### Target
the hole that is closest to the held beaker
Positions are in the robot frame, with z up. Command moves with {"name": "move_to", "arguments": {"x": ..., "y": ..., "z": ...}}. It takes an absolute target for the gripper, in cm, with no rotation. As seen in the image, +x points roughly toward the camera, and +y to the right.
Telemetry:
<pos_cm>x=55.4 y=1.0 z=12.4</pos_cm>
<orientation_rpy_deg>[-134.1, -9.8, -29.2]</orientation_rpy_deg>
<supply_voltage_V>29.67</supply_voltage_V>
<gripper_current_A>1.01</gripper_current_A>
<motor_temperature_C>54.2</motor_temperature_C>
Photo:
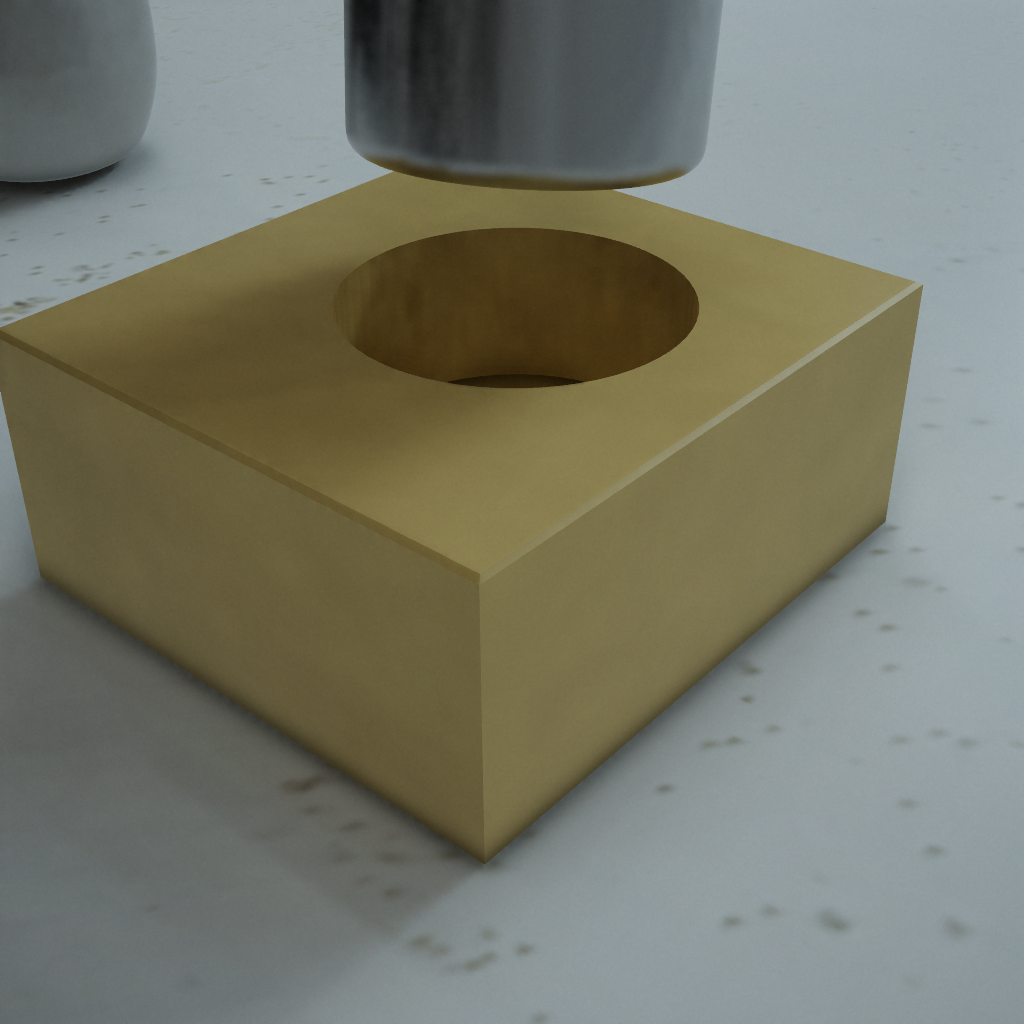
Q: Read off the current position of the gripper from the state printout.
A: x=55.4 y=1.0 z=12.4

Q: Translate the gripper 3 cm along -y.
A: {"name": "move_to", "arguments": {"x": 55.4, "y": -2.0, "z": 12.4}}

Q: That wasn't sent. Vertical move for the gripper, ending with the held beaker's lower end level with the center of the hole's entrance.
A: {"name": "move_to", "arguments": {"x": 55.4, "y": 1.0, "z": 10.3}}

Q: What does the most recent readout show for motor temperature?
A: 54.2 C
